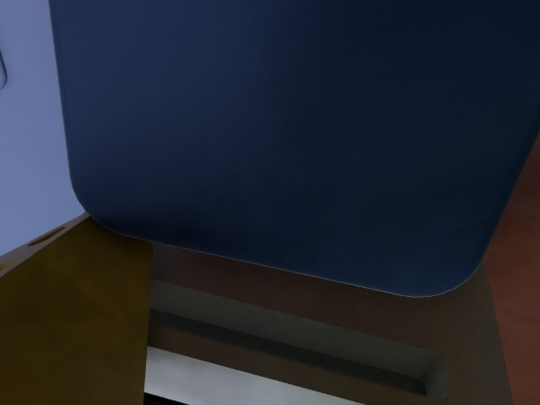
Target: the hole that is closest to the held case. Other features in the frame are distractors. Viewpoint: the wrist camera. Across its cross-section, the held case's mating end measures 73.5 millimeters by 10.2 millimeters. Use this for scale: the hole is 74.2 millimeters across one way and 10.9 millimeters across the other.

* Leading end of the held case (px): [263, 254]
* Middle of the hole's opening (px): [280, 333]
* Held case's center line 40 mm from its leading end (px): [292, 39]
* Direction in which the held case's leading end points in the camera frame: [-0.12, 0.86, 0.49]
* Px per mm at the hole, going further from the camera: 4.1

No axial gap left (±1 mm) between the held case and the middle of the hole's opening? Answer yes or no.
No
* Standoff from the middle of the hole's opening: 23.1 mm
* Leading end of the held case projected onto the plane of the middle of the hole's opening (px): [253, 319]

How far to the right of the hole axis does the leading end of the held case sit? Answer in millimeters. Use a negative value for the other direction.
-6.5

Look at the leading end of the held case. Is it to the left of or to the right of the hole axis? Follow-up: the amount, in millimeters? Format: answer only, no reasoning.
Left, 6.5 mm

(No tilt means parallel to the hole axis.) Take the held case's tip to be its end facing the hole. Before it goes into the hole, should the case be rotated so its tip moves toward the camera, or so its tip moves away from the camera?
It should be rotated so its tip moves away from the camera.

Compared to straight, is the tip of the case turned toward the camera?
Yes

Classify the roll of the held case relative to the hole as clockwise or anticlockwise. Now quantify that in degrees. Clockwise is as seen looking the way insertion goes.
Anticlockwise, 0.3°

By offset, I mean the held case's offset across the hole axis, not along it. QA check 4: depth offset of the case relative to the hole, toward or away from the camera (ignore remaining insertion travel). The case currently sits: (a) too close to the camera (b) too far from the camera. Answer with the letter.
b

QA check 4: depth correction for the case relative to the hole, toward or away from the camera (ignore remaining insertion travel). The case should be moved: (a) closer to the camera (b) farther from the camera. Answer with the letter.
a
